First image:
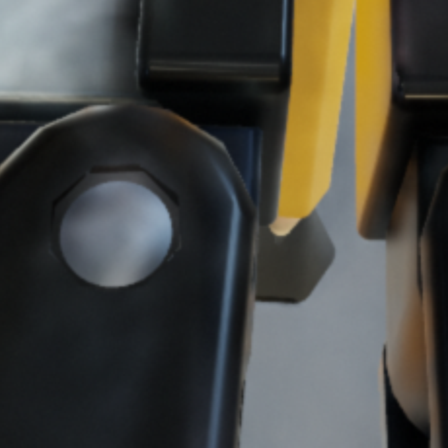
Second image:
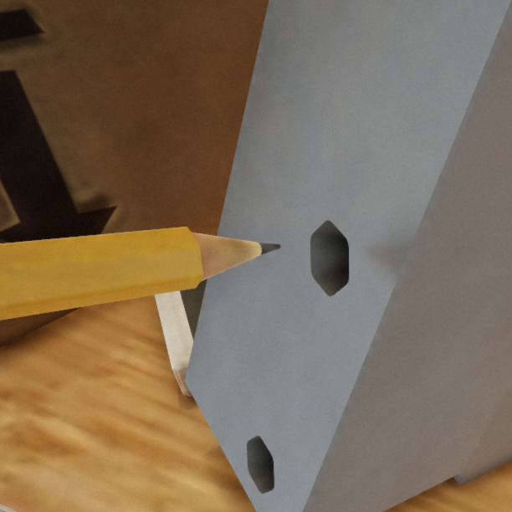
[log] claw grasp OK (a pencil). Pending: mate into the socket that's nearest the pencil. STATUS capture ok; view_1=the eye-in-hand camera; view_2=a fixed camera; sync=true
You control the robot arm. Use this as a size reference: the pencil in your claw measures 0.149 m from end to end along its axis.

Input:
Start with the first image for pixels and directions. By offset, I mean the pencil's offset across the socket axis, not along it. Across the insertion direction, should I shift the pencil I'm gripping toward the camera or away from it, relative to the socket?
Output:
I should shift it away from the camera.
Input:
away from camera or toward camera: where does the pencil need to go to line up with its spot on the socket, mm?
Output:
away from camera, 3 mm
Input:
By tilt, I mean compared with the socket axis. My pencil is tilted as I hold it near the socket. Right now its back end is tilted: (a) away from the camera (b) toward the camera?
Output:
a
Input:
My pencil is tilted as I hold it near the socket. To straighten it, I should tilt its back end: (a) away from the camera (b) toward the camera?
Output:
b
